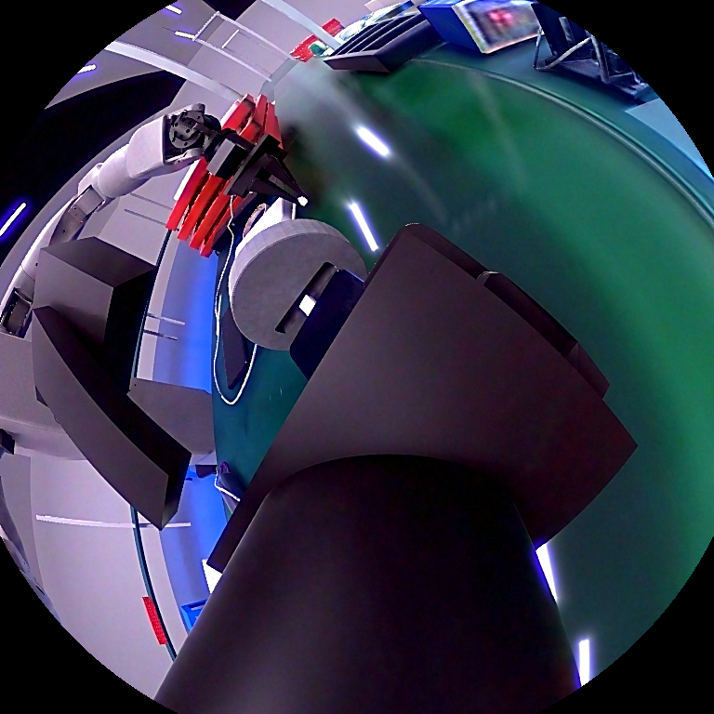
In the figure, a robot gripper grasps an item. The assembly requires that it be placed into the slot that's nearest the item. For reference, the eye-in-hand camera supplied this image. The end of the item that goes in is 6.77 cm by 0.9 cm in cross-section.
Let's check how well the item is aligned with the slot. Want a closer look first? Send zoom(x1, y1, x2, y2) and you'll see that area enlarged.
zoom(230, 240, 380, 390)
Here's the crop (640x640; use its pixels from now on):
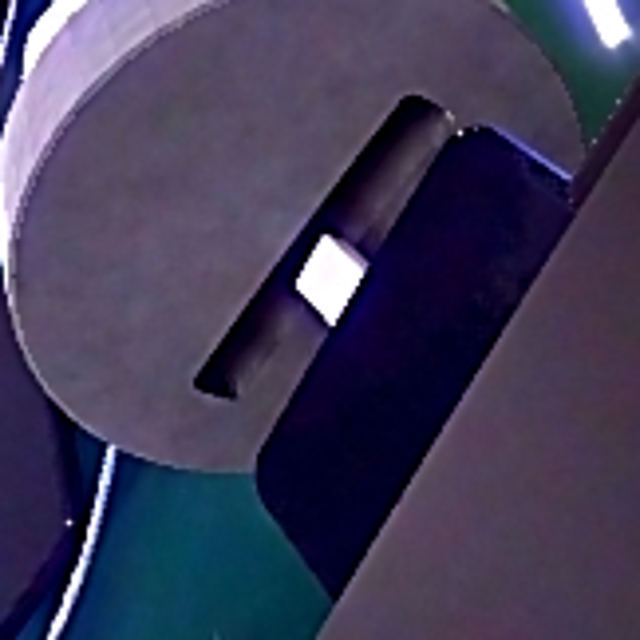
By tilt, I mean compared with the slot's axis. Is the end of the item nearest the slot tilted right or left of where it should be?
left
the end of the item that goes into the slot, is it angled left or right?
left
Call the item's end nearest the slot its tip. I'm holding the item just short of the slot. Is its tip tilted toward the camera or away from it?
Away from the camera.
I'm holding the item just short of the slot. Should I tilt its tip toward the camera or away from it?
Toward the camera.
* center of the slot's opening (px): (314, 256)
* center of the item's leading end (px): (319, 262)
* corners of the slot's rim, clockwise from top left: (409, 89), (457, 116), (236, 402), (188, 387)
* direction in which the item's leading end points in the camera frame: [-0.58, -0.59, 0.57]
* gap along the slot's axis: 2.4 mm
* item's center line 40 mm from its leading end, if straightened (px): (395, 415)
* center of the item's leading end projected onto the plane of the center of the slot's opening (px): (315, 254)
